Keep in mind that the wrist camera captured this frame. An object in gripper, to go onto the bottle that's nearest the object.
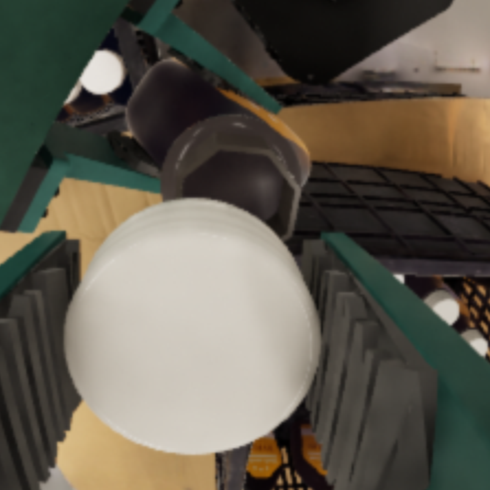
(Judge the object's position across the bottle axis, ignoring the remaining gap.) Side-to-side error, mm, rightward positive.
-10.3 mm
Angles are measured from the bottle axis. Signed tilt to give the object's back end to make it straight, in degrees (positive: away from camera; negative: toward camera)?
+7°
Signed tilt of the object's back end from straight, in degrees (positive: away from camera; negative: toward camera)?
-7°
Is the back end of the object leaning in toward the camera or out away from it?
toward
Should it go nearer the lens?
Yes
